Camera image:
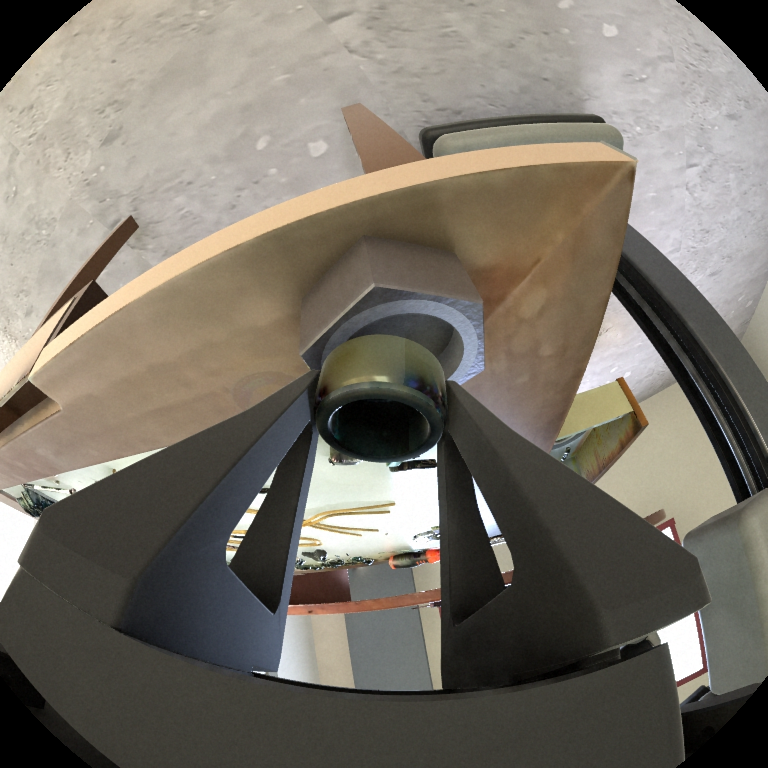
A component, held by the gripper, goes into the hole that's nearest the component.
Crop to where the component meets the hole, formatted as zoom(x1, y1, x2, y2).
zoom(170, 180, 510, 520)
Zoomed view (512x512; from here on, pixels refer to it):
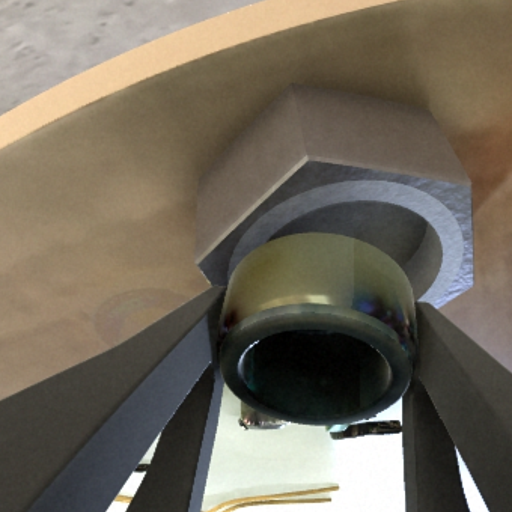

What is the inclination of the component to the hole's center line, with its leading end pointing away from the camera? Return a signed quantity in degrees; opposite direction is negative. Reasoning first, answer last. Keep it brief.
If it were straight, the component would be seen about 53° from end-on
It's seen about 46° from end-on
Its tail end leans 53 - 46 = 7° closer to the camera, so its leading end points farther from the camera
=> 7

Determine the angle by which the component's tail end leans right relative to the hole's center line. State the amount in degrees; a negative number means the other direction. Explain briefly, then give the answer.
Leading end at x=320, y=302
10 mm back along its center line: x=317, y=343
If it were straight, that would be at x=327, y=346
The difference has a component of 9.6 px left
At about 5.62 px/mm, that's 9.6 / 5.62 = 1.7 mm
Its tail end leans asin(1.7 / 10) = 10° that way, so its leading end points right
=> -10

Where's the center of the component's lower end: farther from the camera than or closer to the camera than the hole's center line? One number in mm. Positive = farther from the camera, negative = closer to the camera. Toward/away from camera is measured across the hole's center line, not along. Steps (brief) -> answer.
Leading end at x=320, y=302, hole at x=348, y=275
Gap along the axis ≈ 4.3 mm
Pushed straight in, it lands at x=317, y=285
Its miss has a component of 3.5 px farther from the camera
Scale that way ≈ 3.28 px/mm
Offset = 3.5 / 3.28 = 1.1 mm
=> 1.1

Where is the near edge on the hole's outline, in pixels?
x=336, y=203

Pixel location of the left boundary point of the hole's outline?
x=253, y=294

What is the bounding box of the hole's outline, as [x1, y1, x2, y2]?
[250, 200, 442, 331]

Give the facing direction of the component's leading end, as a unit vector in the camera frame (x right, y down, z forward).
[0.05, -0.73, 0.68]

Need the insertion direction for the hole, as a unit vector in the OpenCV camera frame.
[-0.14, -0.79, 0.60]

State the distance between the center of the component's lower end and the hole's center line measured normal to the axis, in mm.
6.5 mm

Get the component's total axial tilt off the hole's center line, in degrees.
12°
